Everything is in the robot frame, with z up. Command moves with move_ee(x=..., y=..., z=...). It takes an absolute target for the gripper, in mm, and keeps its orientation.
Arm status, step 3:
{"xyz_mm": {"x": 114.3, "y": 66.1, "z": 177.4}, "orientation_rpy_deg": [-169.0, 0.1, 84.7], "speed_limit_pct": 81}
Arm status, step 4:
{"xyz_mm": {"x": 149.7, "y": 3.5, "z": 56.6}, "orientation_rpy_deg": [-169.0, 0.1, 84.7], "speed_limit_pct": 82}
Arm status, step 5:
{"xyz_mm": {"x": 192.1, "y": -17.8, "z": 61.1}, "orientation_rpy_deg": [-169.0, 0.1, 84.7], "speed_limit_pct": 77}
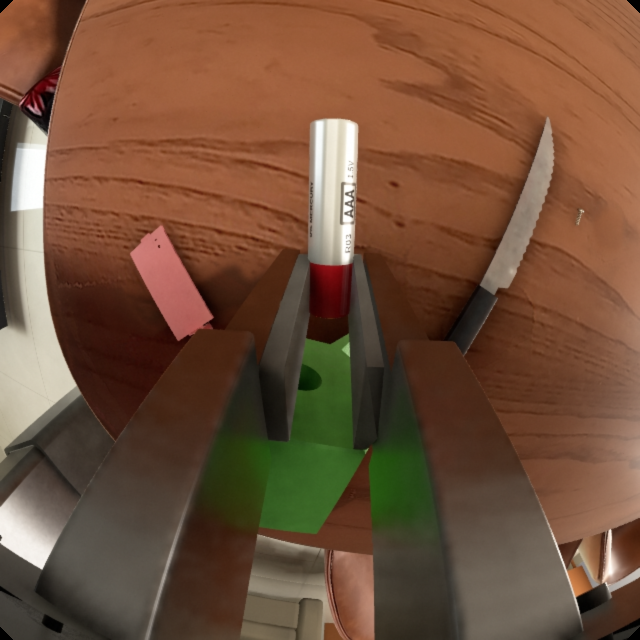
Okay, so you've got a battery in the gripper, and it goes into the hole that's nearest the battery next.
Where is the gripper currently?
{"x": 192.1, "y": -17.8, "z": 61.1}
